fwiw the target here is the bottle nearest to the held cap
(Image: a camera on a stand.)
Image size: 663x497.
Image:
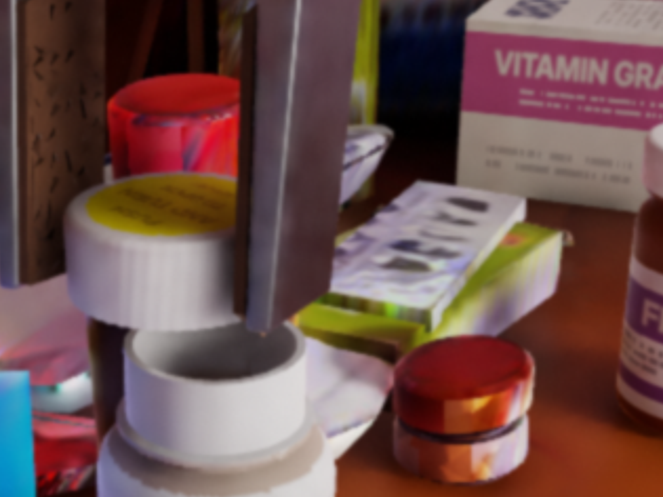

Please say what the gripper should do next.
Shift the held cap 6.5 mm to the right and 6.1 mm toward the viewer. Then push it straight on.
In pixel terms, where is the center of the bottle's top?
[214, 342]
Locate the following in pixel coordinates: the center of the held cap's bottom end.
[176, 285]
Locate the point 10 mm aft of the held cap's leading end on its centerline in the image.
[174, 231]
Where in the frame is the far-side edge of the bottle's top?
[213, 304]
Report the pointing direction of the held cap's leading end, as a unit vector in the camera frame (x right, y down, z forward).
[0.04, 0.92, 0.38]
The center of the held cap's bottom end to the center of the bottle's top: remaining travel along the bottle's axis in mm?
7.9 mm
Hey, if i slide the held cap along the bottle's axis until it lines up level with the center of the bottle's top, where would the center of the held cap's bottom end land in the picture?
[176, 327]
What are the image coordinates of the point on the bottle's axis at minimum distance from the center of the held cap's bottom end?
[214, 299]
